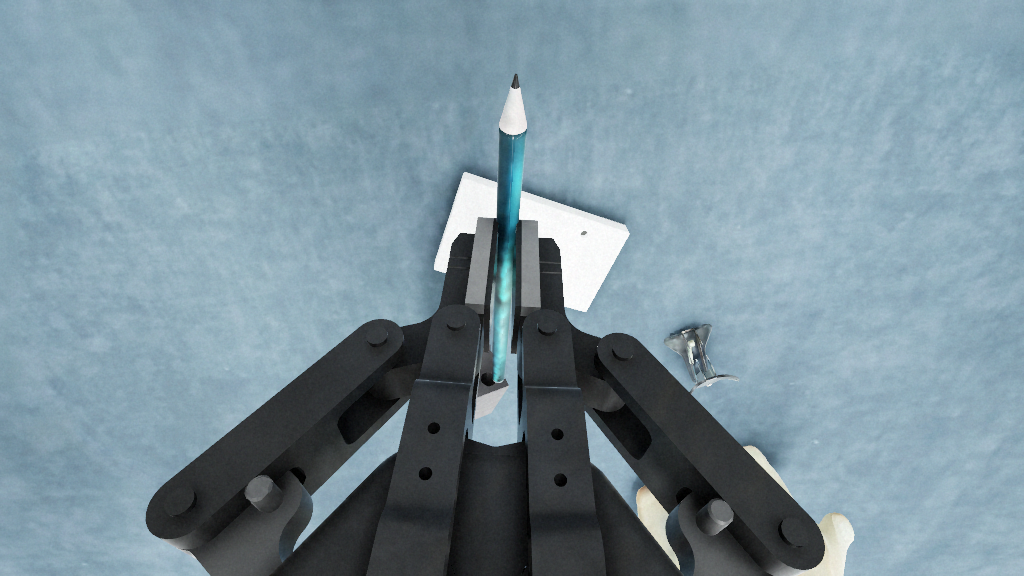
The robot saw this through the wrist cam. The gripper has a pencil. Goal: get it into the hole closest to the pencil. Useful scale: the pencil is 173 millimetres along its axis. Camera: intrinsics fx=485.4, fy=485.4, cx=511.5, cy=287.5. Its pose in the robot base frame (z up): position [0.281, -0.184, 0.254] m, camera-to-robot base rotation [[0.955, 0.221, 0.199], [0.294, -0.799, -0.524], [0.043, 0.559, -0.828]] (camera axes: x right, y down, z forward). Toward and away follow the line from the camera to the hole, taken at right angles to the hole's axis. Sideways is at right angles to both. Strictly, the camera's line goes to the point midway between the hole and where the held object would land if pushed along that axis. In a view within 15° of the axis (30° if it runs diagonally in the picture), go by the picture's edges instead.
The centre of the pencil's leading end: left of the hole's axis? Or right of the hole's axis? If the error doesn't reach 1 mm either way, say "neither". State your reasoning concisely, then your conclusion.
Leading end at [498, 377], hole at [488, 379]
Gap along the axis ≈ 2.3 mm
Pushed straight in, it lands at [496, 379]
Its miss has a component of 7.7 px right
Scale that way ≈ 1.91 px/mm
Offset = 7.7 / 1.91 = 4.0 mm
So: Right

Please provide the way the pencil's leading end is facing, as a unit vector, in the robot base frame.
[0.24, -0.89, -0.39]

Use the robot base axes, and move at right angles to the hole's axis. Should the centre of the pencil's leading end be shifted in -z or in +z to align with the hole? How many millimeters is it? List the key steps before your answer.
Move right ≈ -4.0 mm, along [0.92, -0.12, 0.37]
Move away from the camera ≈ -2.4 mm, along [0.39, 0.29, -0.87]
z: -4.0 × 0.37 + -2.4 × -0.87 = 0.6 mm
So: +z, 0.6 mm

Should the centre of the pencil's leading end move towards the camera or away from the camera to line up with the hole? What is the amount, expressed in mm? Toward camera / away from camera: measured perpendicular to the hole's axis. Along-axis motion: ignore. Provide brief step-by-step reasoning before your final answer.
Leading end at [498, 377], hole at [488, 379]
Gap along the axis ≈ 2.3 mm
Pushed straight in, it lands at [496, 379]
Its miss has a component of 4.1 px away from the camera
Scale that way ≈ 1.67 px/mm
Offset = 4.1 / 1.67 = 2.5 mm
So: Towards, 2.5 mm

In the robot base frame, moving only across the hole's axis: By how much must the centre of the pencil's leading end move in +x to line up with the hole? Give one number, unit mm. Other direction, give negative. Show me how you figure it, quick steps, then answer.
Move right ≈ -4.0 mm, along [0.92, -0.12, 0.37]
Move away from the camera ≈ -2.4 mm, along [0.39, 0.29, -0.87]
x: -4.0 × 0.92 + -2.4 × 0.39 = -4.6 mm
So: -4.6

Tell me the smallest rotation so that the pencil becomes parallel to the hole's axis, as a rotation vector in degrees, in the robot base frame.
[-6, 4, -13]

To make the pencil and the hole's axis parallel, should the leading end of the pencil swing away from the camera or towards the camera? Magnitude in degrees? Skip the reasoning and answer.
Towards, 11 degrees

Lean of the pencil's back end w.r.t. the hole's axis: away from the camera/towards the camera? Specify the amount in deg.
Towards, 11 degrees

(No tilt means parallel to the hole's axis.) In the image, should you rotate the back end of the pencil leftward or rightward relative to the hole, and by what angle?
Rightward, 11°

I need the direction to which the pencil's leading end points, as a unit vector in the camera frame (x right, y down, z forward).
[-0.05, 0.54, 0.84]

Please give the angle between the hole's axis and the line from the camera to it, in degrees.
30 degrees

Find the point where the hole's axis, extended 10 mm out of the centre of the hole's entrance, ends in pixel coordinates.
[493, 370]

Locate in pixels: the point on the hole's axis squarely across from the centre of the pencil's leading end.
[489, 377]

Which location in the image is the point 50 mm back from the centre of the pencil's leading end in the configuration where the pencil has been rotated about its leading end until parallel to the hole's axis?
[528, 327]
